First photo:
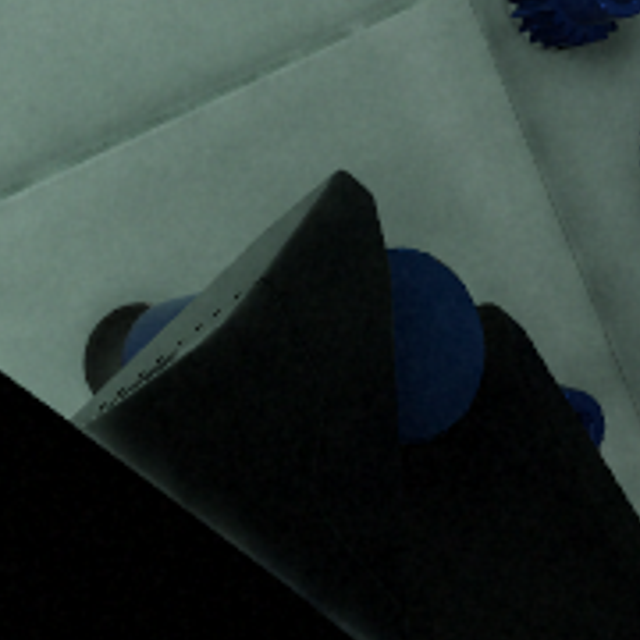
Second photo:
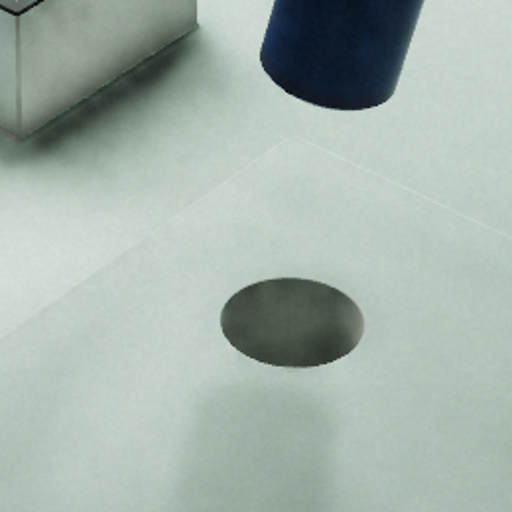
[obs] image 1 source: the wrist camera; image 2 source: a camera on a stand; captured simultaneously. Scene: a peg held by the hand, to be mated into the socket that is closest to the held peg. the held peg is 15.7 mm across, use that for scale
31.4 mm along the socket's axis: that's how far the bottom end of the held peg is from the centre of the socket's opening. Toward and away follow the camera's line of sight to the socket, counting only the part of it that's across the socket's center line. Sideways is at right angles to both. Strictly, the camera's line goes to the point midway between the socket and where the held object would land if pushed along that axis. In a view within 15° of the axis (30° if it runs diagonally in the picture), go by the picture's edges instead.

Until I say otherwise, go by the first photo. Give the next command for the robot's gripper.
Swing the peg's tail end 11° toward the bottom of the picture, pivoting on its leading end. Shift the peg 2.1 mm toward the bottom of the picture and 5.4 mm to the far side. Then guide it straight in.
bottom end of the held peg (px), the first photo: (180, 363)
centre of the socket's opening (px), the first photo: (139, 359)
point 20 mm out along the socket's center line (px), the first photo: (180, 381)
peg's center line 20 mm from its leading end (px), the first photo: (252, 356)
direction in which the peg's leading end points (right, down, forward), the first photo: [-0.45, 0.23, 0.86]
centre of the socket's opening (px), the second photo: (292, 321)
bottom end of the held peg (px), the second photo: (327, 72)
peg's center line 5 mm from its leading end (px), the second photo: (338, 35)
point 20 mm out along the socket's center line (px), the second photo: (301, 182)
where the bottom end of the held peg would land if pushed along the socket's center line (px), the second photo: (312, 294)
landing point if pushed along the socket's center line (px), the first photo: (115, 331)
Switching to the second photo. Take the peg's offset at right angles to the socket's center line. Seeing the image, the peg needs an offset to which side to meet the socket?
The left
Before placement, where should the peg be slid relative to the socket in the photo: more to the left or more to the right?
It should be slid more to the left.
